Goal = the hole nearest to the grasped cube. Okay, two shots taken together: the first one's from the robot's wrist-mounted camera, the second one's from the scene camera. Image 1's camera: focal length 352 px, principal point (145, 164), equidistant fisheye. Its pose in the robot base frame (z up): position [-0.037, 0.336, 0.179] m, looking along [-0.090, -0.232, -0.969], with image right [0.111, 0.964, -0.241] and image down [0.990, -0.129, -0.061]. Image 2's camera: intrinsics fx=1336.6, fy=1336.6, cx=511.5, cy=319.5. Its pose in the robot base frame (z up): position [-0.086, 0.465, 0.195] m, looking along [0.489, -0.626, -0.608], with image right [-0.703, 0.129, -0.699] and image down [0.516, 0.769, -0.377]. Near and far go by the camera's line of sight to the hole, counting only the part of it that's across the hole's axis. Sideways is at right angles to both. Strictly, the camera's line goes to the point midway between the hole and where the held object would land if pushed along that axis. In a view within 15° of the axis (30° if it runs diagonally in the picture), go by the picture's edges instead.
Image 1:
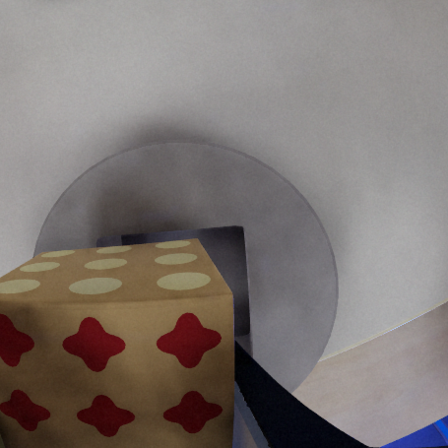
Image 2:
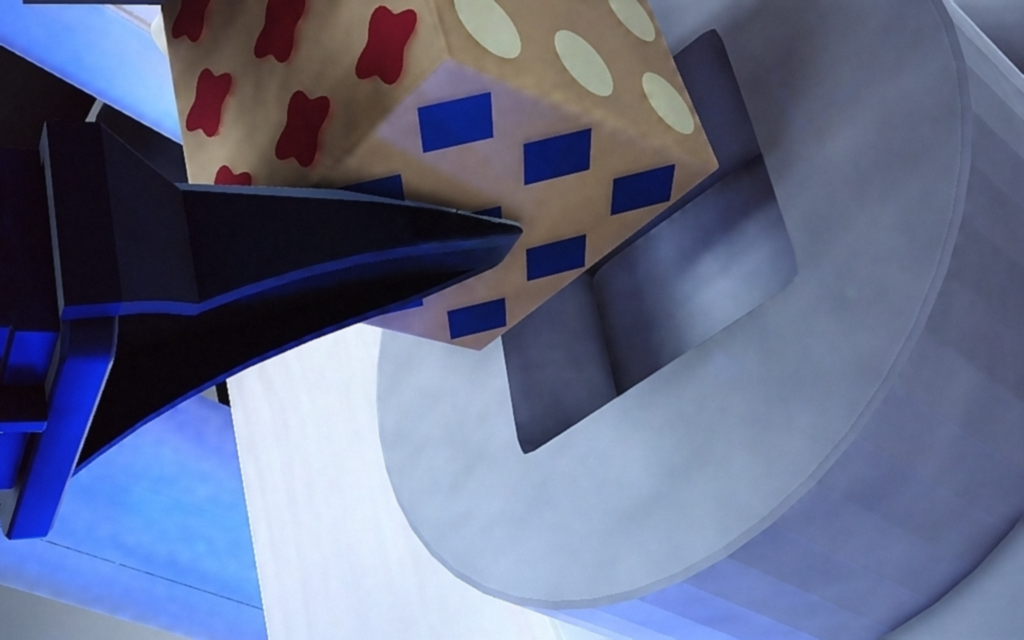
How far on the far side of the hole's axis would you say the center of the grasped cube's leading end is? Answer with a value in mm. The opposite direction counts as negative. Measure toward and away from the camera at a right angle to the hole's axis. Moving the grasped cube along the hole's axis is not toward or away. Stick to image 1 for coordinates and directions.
9

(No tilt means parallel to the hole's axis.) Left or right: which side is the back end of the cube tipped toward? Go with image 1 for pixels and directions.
Right

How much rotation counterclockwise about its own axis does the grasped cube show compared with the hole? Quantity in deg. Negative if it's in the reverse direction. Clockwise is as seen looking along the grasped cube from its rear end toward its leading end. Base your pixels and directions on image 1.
-1
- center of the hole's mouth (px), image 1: (174, 305)
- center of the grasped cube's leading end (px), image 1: (126, 318)
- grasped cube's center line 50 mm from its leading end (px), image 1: (109, 398)
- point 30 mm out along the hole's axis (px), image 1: (158, 335)
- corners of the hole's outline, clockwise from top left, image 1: (93, 236), (244, 222), (254, 366), (112, 369)
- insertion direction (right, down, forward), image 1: [0.24, 0.06, 0.97]
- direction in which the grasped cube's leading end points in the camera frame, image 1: [0.03, 0.03, 1.00]
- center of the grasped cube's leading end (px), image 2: (548, 136)
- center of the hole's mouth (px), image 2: (619, 237)
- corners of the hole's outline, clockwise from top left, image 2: (480, 209), (715, 20), (806, 273), (520, 461)
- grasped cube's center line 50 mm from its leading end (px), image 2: (320, 43)
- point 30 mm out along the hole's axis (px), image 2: (498, 159)
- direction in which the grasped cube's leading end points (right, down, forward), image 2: [0.70, 0.18, 0.69]
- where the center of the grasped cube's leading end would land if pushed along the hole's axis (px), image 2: (606, 175)
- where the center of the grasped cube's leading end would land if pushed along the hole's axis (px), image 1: (137, 305)
